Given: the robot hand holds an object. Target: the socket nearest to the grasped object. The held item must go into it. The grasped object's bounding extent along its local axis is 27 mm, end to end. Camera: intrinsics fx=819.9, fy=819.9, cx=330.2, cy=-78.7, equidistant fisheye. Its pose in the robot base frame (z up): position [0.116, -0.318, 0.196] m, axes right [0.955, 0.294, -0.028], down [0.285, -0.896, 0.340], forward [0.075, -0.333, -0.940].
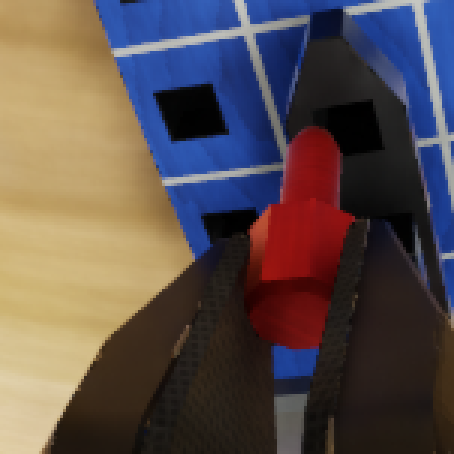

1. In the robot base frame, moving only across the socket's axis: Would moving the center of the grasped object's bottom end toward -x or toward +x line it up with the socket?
+x
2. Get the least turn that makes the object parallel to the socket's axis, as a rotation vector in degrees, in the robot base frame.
[-6, -1, 0]
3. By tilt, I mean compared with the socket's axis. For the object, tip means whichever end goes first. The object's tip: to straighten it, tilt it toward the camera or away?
Away, by 6°.
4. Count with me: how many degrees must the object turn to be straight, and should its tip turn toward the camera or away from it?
6 degrees, away from the camera.
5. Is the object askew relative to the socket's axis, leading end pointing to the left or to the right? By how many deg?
0 degrees
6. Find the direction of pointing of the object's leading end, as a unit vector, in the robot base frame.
[-0.02, 0.10, -1.00]
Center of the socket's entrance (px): (347, 130)
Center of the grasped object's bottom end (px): (314, 139)
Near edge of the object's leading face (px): (315, 122)
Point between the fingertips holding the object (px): (307, 241)
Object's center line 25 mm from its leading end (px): (300, 305)
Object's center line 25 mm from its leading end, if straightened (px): (302, 289)
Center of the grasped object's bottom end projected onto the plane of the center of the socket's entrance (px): (315, 125)
